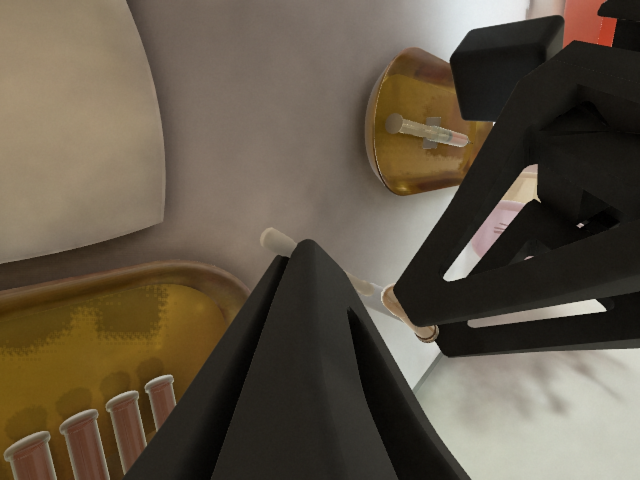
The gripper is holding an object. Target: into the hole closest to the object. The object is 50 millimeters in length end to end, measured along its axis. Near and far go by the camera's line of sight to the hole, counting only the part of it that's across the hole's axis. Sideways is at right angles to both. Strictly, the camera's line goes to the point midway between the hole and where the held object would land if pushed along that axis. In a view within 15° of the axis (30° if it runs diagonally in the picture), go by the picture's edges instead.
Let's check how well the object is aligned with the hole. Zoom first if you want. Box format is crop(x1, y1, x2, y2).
crop(320, 220, 430, 330)
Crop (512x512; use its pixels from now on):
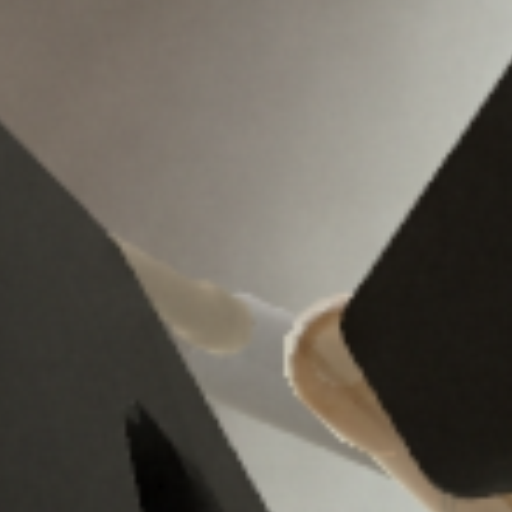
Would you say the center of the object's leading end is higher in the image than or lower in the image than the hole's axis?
lower
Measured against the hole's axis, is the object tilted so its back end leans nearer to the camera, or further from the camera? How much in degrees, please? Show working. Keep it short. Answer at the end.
If it were straight, the object would be seen about 35° from end-on
It's seen about 22° from end-on
Its back end leans 35 - 22 = 13° nearer to the camera, so its leading end points further from the camera
Answer: 13° nearer
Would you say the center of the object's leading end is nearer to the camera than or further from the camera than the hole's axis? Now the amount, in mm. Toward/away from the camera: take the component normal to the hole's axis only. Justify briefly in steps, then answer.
Leading end at (225, 325), hole at (345, 353)
Gap along the axis ≈ 10.0 mm
Pushed straight in, it lands at (287, 378)
Its miss has a component of 25.6 px further from the camera
Scale that way ≈ 12.59 px/mm
Offset = 25.6 / 12.59 = 2.0 mm
Answer: 2.0 mm further
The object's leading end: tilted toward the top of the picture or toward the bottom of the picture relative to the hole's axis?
up
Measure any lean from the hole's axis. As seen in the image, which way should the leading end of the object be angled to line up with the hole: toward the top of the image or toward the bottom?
bottom
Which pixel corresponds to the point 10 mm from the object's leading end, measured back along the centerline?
(169, 296)
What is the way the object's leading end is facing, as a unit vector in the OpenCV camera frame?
[0.48, 0.32, 0.82]
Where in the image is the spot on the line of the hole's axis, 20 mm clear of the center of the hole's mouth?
(218, 233)
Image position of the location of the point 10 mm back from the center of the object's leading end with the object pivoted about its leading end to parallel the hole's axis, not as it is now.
(153, 264)
